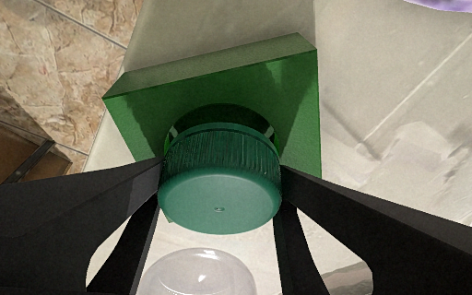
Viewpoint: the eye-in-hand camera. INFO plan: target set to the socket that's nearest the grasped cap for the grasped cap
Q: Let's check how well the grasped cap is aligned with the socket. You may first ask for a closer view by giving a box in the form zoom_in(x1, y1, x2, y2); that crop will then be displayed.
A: zoom_in(130, 50, 330, 250)
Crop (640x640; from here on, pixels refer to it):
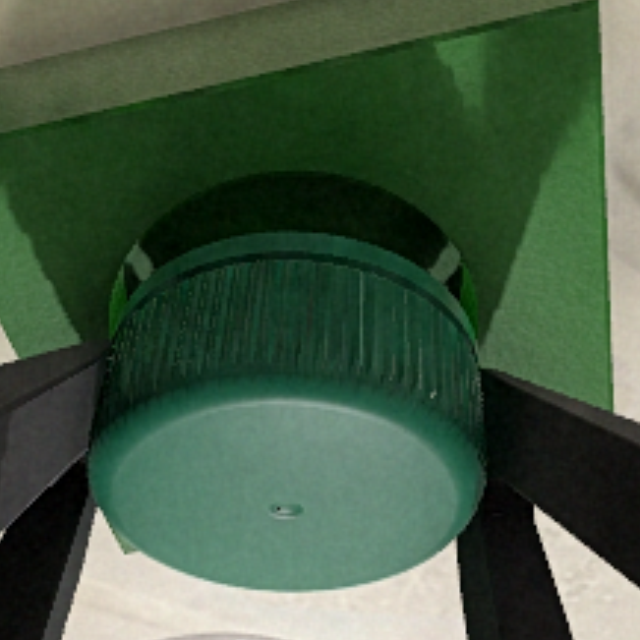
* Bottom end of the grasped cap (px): (296, 369)
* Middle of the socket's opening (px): (295, 338)
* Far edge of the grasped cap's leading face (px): (299, 472)
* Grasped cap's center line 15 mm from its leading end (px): (291, 476)
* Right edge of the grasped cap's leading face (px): (475, 373)
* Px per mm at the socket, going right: 8.1
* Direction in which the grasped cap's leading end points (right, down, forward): [0.00, -0.71, 0.70]
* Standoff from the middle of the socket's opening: 5.4 mm
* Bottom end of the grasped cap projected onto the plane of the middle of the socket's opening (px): (295, 343)
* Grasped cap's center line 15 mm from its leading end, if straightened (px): (297, 458)
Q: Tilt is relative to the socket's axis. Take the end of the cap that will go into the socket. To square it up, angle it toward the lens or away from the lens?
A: Away from the lens
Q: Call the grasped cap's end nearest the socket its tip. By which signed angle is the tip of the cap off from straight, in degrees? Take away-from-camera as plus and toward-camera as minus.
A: -11°
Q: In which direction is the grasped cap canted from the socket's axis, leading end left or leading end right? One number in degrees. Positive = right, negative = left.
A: +3
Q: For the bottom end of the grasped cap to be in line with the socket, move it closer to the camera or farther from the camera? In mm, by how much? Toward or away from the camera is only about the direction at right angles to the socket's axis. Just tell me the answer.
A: Closer, 0.7 mm
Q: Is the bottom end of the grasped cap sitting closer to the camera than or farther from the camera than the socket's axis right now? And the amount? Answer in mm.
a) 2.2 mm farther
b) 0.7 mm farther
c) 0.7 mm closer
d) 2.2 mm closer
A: b
